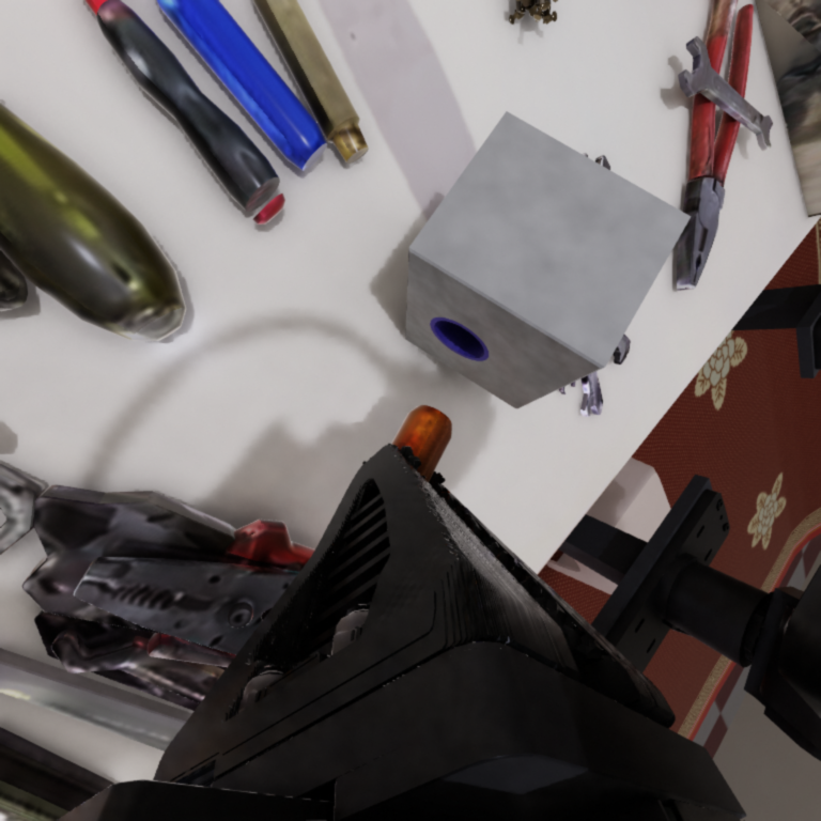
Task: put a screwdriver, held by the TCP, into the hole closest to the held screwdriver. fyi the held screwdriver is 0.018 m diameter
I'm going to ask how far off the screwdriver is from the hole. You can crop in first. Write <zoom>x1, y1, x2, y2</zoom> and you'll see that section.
<zoom>360, 260, 600, 500</zoom>
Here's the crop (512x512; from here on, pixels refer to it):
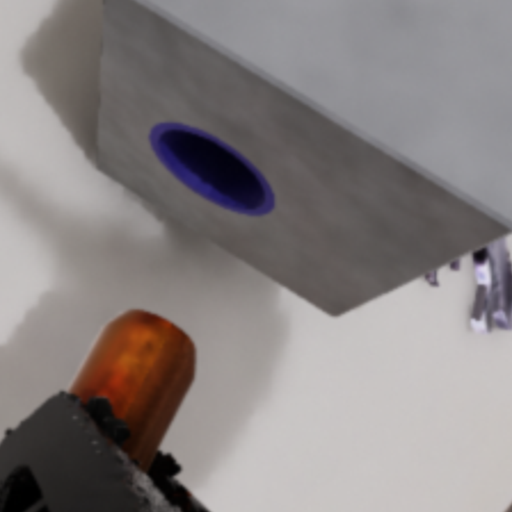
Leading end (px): (157, 334)
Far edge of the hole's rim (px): (199, 191)
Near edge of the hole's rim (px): (223, 147)
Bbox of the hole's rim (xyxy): [158, 129, 265, 209]
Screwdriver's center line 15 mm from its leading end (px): (117, 411)
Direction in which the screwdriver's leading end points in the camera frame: [0.45, -0.81, 0.38]
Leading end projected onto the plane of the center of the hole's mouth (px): (257, 178)
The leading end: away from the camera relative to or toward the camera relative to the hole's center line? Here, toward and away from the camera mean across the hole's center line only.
Toward
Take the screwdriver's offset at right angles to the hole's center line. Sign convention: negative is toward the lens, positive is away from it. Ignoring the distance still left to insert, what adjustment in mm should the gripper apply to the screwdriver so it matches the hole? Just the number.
9
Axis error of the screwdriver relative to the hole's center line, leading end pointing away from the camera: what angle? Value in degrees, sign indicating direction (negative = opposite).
13.6
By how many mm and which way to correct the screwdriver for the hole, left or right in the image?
8 mm left
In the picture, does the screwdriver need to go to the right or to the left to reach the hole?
It needs to go to the left.
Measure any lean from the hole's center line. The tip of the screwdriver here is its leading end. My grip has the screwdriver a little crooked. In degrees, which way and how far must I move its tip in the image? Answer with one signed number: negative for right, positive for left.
-4.1°
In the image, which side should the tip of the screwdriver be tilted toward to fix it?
Right
